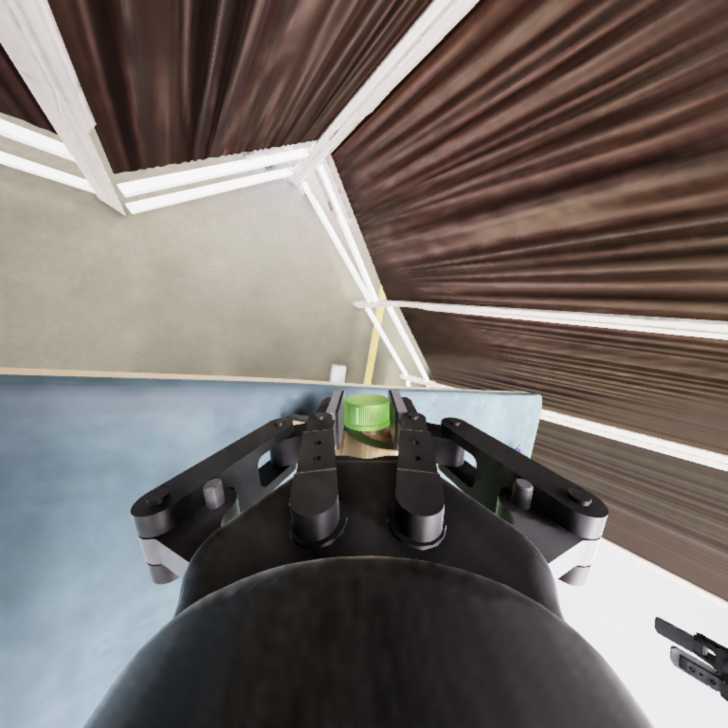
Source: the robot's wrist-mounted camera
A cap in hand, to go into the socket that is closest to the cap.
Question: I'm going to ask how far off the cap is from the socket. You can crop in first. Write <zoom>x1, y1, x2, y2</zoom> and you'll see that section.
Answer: <zoom>280, 340, 450, 510</zoom>
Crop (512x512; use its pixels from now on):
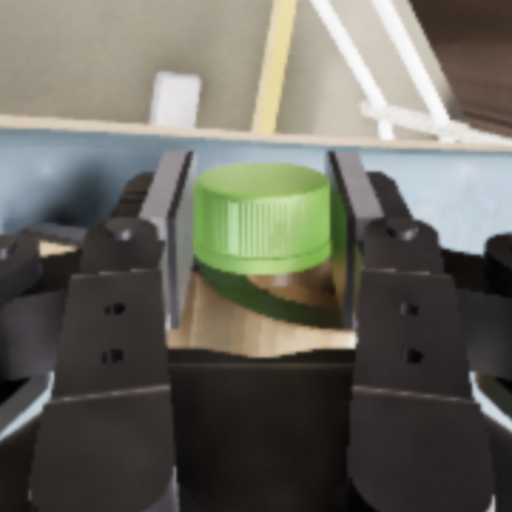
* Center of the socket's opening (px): (313, 275)
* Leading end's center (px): (262, 247)
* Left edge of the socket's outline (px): (244, 264)
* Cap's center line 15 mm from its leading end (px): (262, 180)
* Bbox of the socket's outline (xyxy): [244, 248, 383, 307]
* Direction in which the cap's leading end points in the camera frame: [0.01, 0.99, 0.11]
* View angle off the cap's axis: 70 deg
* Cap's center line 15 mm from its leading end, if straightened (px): (270, 181)
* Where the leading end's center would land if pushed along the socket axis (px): (259, 269)
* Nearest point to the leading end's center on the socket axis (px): (316, 253)
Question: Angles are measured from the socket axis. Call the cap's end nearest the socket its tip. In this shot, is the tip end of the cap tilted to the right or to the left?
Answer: It's tilted to the right.
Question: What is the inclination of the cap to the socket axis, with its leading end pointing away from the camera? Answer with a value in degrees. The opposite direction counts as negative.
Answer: 1
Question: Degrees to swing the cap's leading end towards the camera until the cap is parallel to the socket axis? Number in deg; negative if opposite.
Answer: 1
